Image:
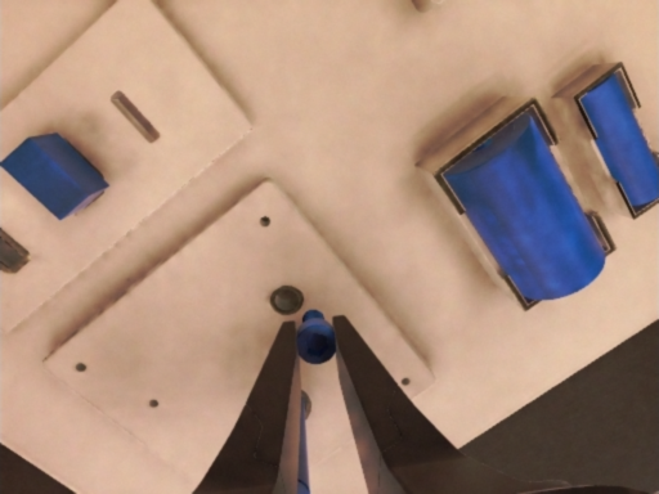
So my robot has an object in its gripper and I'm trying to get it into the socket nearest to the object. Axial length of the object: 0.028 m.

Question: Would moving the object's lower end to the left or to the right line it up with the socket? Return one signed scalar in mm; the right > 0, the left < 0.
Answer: -9.3

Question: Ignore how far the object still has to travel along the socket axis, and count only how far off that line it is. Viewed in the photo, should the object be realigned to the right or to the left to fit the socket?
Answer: Left

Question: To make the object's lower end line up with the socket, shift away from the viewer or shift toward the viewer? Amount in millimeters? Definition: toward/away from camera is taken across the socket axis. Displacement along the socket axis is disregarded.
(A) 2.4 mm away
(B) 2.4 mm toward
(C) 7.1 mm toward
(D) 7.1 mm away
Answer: C

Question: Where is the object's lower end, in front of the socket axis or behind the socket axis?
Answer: behind

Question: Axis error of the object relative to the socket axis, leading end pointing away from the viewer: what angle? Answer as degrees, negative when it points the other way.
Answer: 14

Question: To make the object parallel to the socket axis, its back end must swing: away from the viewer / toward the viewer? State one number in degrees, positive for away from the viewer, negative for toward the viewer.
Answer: 14

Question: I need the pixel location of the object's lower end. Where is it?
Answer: (313,319)

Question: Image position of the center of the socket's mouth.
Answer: (286,300)

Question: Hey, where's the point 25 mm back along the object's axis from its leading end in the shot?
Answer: (316,341)

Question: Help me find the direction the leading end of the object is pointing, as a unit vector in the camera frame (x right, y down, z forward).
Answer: [-0.08, -0.10, 0.99]

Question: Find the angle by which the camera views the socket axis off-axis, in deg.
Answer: 27°

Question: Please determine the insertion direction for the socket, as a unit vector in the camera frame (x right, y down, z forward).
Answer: [-0.10, -0.33, 0.94]

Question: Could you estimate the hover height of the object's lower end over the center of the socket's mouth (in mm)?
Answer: 3.4 mm

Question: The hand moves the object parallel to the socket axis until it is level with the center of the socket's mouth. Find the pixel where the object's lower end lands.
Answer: (312,315)

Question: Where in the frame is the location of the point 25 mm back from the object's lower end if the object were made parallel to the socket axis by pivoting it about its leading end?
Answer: (318,358)
